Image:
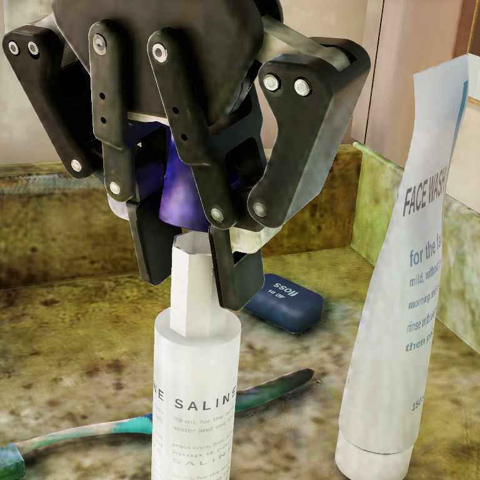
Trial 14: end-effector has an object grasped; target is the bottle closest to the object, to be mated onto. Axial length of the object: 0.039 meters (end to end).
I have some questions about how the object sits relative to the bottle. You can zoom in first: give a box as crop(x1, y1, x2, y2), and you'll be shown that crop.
crop(130, 160, 260, 290)
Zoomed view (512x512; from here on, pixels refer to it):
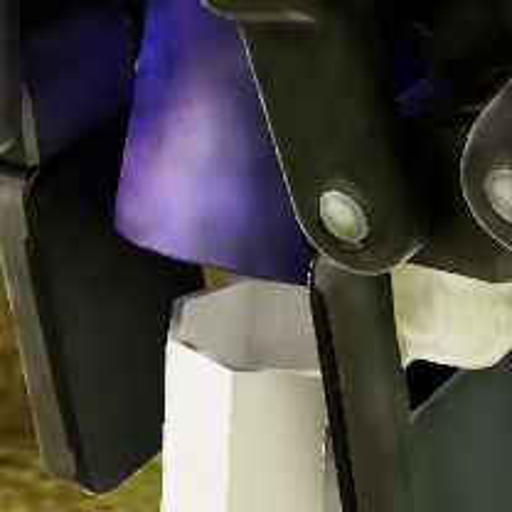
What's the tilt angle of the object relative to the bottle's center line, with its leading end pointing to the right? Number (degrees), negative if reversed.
-6
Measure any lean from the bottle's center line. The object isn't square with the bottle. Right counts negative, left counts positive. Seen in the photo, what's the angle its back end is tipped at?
-6°
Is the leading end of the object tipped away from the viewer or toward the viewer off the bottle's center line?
Toward
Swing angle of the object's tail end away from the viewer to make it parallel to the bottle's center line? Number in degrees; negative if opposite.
-14
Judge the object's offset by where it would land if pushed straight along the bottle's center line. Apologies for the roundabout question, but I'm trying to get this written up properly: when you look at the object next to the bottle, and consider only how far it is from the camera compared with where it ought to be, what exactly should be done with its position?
Move it closer to the camera
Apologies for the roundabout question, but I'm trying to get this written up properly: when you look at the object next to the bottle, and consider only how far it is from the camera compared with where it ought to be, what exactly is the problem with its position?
It's too far from the camera
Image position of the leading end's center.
[292, 253]
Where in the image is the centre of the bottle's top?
[283, 324]
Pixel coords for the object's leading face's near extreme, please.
[295, 286]
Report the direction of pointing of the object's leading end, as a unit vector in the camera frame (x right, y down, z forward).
[-0.17, 0.97, 0.18]
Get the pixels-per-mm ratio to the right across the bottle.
10.3
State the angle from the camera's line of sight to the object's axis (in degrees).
81°
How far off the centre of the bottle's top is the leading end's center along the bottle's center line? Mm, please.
7 mm
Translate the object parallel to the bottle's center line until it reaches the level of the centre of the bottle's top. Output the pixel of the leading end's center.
[289, 315]
